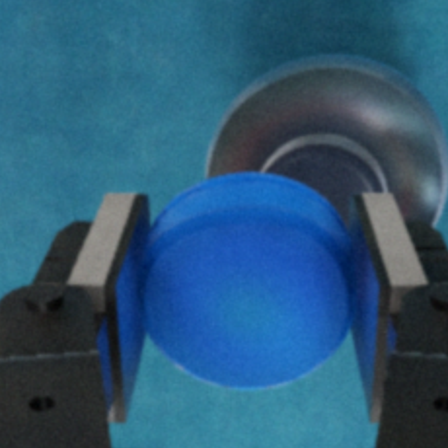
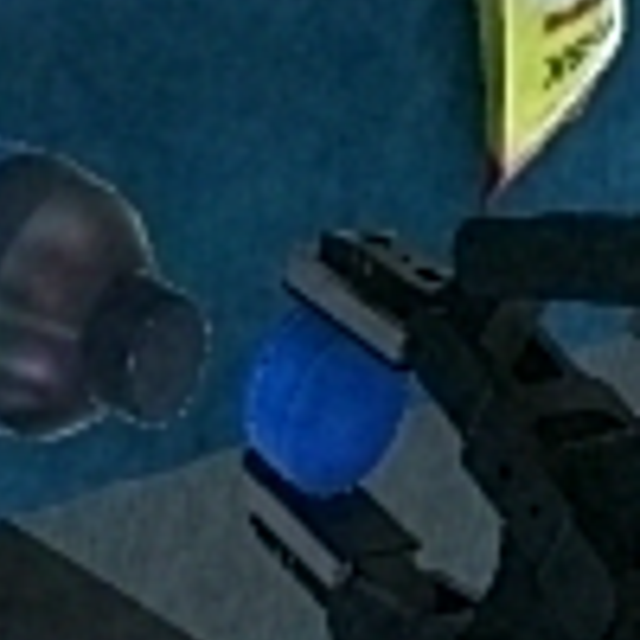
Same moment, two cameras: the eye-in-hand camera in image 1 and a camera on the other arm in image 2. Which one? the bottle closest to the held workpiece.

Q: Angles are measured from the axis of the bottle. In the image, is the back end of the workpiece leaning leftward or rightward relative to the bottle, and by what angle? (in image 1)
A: Rightward, 7°

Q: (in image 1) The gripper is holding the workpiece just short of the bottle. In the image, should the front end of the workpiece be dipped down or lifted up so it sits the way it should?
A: down

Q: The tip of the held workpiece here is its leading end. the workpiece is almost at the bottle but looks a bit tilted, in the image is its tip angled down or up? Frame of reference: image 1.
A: its tip is angled up.

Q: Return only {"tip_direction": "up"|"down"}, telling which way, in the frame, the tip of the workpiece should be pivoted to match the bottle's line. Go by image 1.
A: {"tip_direction": "down"}

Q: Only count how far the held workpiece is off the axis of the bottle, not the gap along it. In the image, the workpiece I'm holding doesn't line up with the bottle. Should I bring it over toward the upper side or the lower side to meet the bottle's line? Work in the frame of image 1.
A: upper

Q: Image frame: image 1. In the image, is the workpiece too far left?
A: Yes

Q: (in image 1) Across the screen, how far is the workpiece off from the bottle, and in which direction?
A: 9.8 mm to the left
